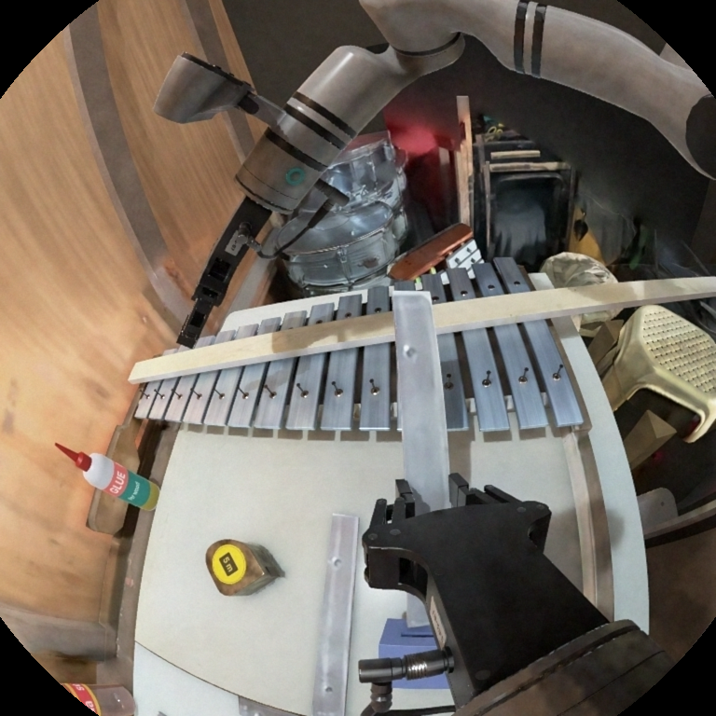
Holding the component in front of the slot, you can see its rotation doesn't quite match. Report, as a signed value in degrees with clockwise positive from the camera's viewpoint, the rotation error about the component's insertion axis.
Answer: -16 degrees
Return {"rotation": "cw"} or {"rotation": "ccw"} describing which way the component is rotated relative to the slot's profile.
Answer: {"rotation": "ccw"}
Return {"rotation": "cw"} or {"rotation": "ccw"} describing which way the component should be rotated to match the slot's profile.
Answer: {"rotation": "cw"}
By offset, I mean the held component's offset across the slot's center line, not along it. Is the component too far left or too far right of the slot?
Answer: right
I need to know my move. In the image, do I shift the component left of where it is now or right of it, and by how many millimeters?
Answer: Left of it, 3 mm
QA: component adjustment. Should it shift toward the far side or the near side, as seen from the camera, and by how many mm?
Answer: Near side, 8 mm
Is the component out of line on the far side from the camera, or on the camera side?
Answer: On the far side from the camera, 8 mm.
